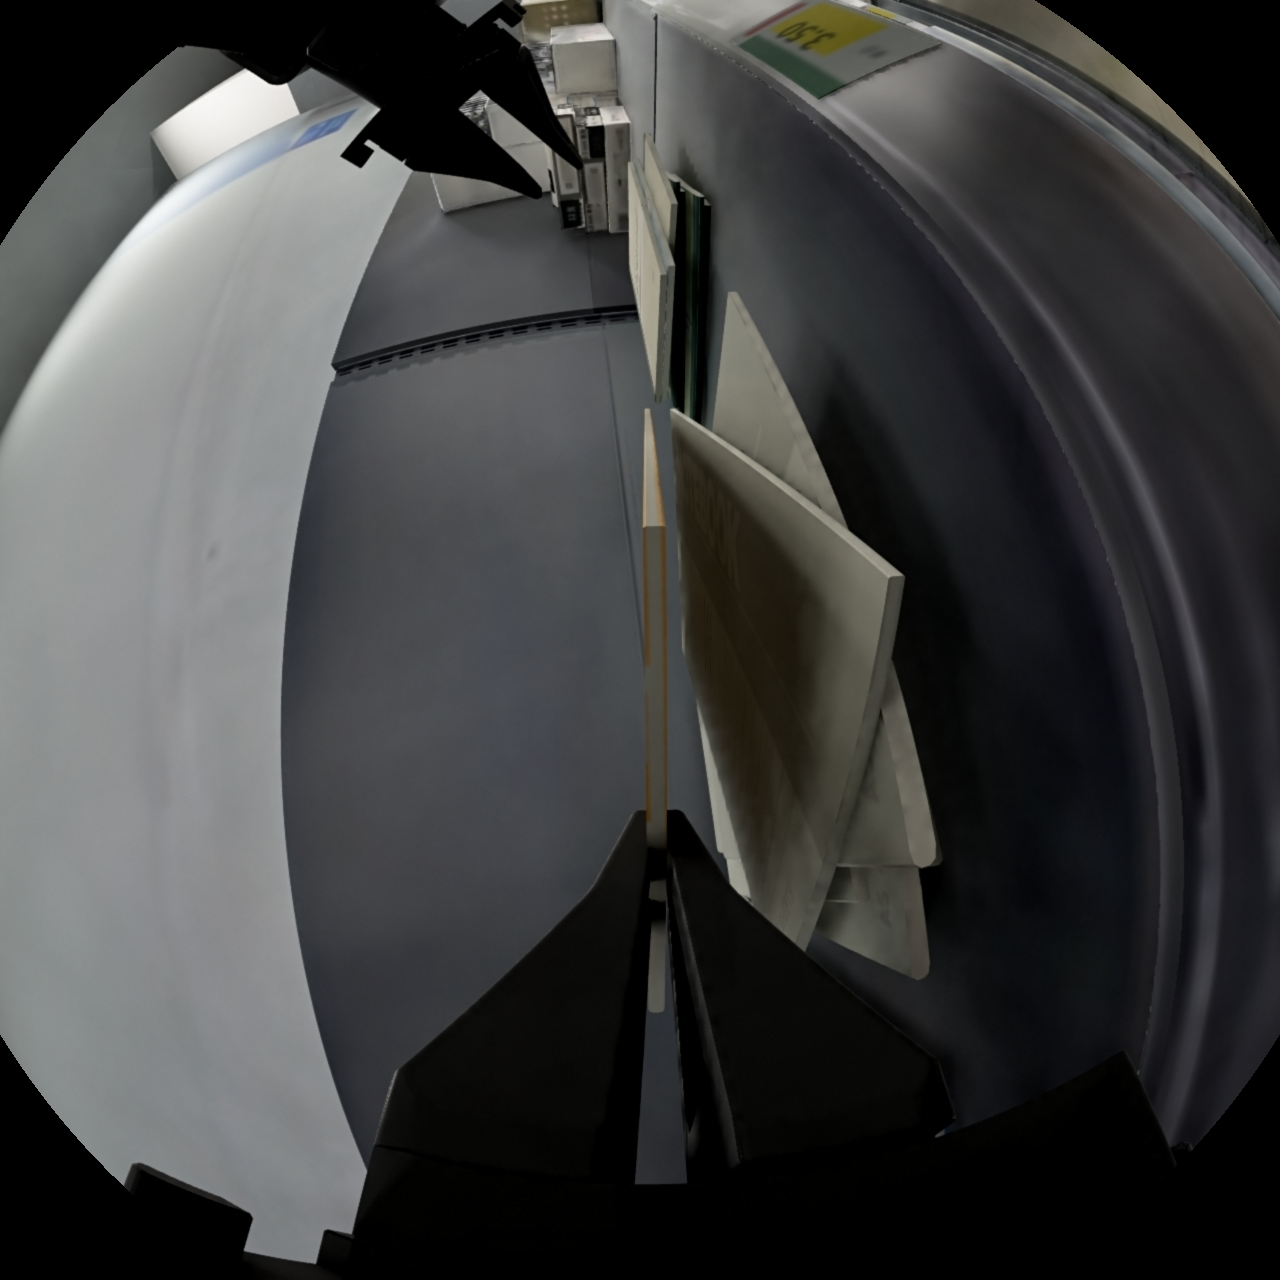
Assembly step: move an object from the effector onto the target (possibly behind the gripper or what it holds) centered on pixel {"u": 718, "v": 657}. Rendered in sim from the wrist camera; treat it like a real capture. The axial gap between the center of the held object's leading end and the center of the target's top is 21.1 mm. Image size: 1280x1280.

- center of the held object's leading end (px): [657, 637]
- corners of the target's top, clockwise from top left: [669, 438], [866, 674], [774, 996], [682, 654]
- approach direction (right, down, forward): [0.99, -0.12, 0.03]
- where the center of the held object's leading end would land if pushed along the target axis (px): [718, 630]

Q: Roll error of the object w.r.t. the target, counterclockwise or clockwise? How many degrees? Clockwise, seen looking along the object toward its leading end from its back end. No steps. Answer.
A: counterclockwise, 2°

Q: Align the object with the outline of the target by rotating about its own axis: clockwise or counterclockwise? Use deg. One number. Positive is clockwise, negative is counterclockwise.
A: 2

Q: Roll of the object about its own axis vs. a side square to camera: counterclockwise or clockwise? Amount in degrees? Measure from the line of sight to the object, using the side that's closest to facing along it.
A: clockwise, 29°

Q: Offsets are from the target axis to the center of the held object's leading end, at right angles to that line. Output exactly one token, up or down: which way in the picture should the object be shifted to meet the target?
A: down

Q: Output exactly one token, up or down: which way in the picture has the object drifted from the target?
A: up

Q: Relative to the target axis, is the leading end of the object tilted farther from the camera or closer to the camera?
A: closer

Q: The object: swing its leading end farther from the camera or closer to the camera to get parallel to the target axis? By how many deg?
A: farther, 3°

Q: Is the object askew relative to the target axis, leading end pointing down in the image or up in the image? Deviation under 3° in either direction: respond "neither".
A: down

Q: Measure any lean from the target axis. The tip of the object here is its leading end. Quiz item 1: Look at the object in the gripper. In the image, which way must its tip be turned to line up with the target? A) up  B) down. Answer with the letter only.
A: A
